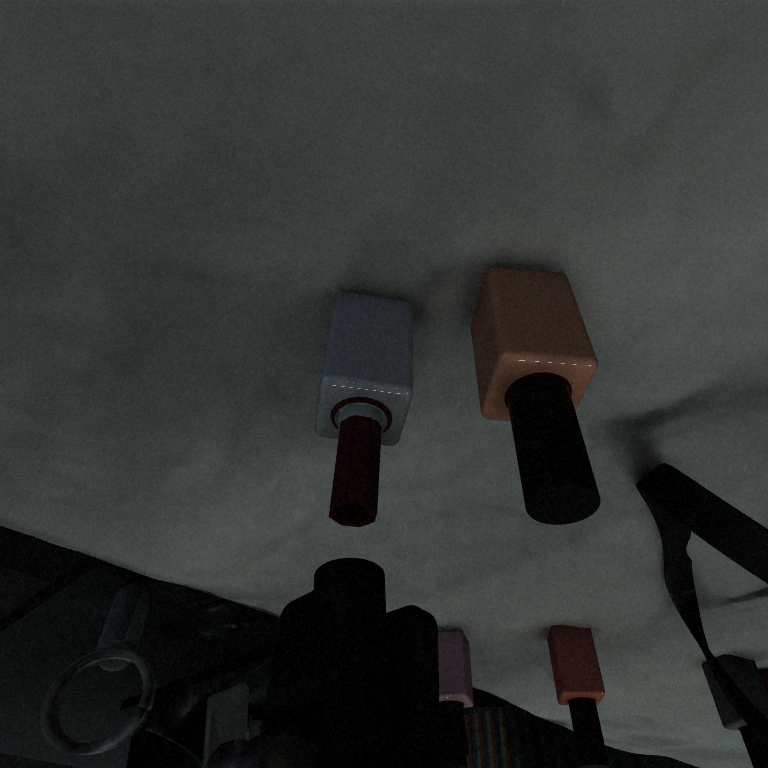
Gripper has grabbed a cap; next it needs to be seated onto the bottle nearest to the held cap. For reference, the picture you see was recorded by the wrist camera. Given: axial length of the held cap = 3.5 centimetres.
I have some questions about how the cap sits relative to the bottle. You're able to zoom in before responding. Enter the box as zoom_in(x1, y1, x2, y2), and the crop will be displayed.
zoom_in(300, 480, 440, 620)
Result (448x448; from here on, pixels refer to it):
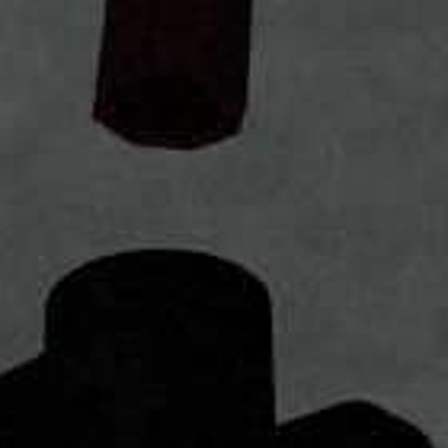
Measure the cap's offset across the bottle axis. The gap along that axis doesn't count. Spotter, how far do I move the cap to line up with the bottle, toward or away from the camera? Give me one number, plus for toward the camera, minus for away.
+4.0 mm
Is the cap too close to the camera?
No.
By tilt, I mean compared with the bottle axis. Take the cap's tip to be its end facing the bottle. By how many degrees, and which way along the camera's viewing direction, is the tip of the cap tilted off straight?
2° away from the camera
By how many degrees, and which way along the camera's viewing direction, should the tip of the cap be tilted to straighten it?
2° toward the camera
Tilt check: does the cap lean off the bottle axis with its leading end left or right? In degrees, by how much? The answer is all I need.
4° left
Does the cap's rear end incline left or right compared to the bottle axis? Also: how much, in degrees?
4° right
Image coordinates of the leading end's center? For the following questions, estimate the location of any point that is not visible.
(159,303)
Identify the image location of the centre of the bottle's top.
(169,110)
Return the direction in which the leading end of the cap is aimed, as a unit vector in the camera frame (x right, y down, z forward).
[-0.04, -0.69, 0.73]
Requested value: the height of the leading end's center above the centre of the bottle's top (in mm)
14.1
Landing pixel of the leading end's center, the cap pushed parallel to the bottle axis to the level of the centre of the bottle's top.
(173,136)
